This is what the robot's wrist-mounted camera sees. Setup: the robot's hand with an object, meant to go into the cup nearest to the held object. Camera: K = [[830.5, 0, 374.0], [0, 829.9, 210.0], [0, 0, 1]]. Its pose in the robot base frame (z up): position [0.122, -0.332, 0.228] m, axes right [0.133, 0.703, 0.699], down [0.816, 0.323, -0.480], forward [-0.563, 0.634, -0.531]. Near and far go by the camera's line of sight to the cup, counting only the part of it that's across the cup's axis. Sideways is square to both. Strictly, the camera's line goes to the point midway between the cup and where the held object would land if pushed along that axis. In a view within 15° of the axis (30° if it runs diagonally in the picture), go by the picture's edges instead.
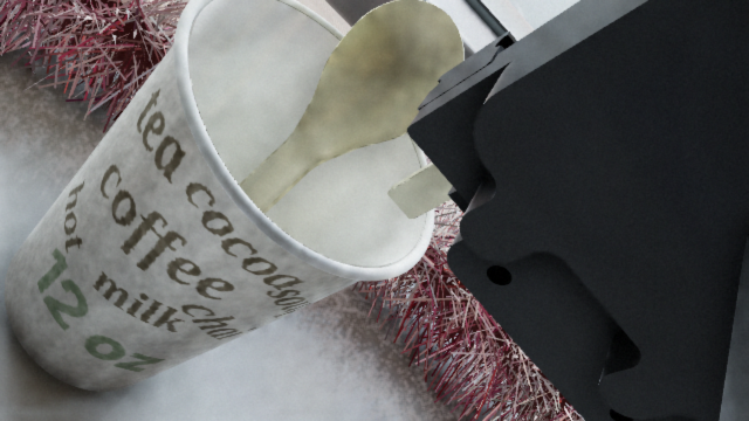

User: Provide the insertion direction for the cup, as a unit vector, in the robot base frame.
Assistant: [0.00, 0.00, -1.00]

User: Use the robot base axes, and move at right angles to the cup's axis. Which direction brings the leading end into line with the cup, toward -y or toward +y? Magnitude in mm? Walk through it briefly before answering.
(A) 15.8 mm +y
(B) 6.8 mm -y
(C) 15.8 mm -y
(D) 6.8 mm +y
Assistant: Move toward the bottom of the picture ≈ -28.9 mm, along [0.70, 0.71, 0.00]
Move further from the camera ≈ 6.8 mm, along [-0.71, 0.70, 0.00]
y: -28.9 × 0.71 + 6.8 × 0.7 = -15.8 mm
Answer: C

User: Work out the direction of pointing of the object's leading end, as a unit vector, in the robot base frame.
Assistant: [-0.17, 0.10, -0.98]

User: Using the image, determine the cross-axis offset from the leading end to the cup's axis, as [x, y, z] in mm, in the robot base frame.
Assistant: [-25.1, -15.8, 0.0]

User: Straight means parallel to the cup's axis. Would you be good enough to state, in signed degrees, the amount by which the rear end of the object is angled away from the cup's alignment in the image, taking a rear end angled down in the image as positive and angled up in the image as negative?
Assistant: +3°

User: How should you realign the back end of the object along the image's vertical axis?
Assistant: Tilt it up

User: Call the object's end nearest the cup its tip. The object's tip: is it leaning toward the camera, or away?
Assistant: away

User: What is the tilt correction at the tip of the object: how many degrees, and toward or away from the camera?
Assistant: 11° toward the camera
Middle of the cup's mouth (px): (318, 122)
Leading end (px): (400, 203)
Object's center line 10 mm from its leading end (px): (428, 187)
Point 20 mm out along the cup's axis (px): (372, 78)
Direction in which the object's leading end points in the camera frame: [-0.64, 0.36, 0.68]
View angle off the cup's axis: 58 deg
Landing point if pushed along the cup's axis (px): (374, 221)
